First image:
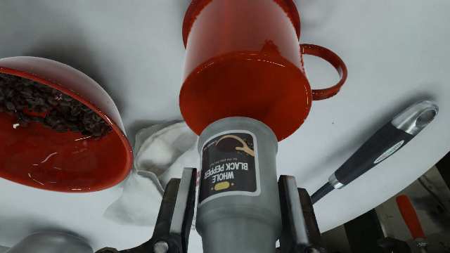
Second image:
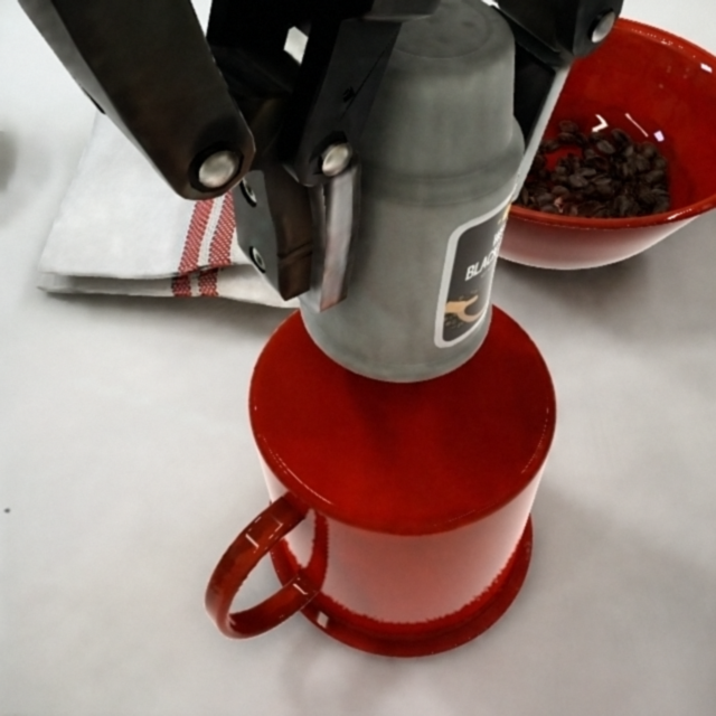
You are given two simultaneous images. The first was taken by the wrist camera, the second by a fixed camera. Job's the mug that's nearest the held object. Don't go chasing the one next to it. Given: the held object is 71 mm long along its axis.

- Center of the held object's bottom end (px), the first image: (237, 145)
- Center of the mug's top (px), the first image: (244, 110)
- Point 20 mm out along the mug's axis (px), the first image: (245, 136)
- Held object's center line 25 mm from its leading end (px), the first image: (238, 181)
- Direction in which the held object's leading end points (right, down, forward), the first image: [0.02, -0.69, 0.72]
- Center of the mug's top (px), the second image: (403, 383)
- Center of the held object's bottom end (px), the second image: (394, 306)
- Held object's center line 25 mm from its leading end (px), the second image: (403, 231)
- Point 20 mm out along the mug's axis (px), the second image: (406, 333)
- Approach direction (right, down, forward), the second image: [0.01, 0.61, 0.79]
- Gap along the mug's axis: 20.0 mm
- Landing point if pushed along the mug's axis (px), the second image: (392, 357)
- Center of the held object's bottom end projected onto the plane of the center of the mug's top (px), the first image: (237, 119)
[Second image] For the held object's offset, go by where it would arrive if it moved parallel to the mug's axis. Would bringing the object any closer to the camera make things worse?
No
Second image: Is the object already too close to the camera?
No
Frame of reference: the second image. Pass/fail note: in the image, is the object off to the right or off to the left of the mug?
Off to the left
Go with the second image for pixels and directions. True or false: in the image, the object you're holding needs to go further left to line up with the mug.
False
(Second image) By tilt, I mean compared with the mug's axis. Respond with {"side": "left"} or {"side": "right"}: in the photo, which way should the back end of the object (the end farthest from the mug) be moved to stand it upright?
{"side": "left"}
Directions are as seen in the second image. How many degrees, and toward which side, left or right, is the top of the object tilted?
3 degrees, right
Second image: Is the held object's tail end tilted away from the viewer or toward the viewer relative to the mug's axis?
Toward
